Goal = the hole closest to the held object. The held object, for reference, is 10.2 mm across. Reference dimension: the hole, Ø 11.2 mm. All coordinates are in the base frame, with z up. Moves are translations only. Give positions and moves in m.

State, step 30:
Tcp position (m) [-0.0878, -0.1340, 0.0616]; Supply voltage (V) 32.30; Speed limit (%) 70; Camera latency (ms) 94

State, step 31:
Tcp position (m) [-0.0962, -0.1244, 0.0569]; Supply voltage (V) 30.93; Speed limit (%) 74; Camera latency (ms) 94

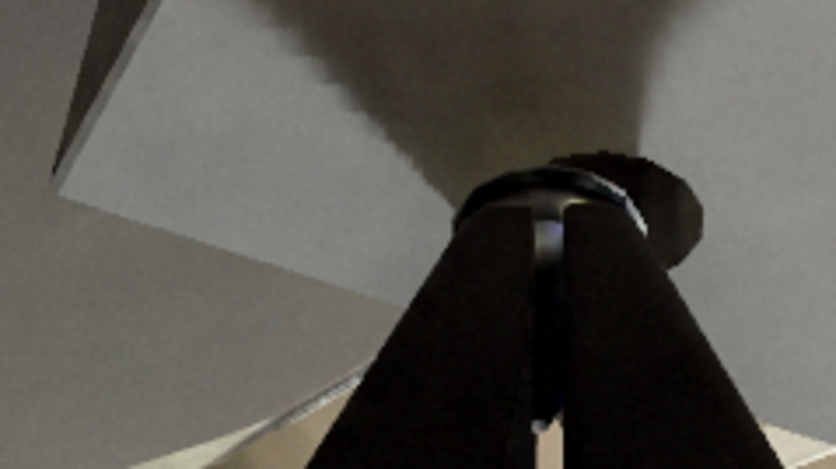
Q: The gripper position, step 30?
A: [-0.0878, -0.1340, 0.0616]
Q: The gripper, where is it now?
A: [-0.0962, -0.1244, 0.0569]
